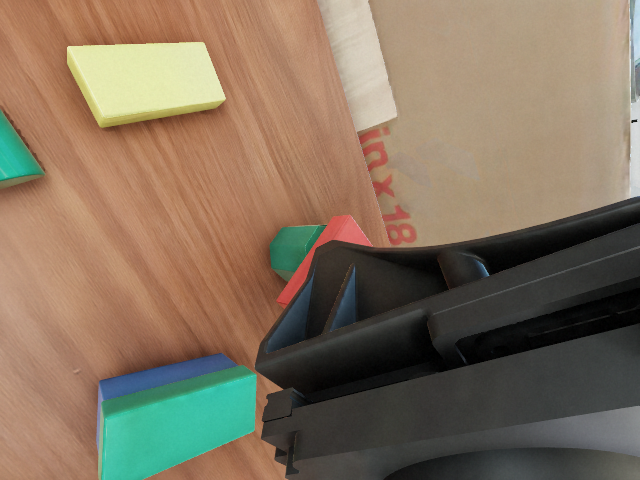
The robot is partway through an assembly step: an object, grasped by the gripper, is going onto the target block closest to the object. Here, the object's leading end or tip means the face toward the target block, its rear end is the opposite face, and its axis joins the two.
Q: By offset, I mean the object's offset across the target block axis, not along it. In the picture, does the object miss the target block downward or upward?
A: It misses downward in the picture.

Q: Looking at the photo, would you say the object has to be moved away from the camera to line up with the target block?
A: Yes

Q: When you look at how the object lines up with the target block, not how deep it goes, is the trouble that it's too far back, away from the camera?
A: No
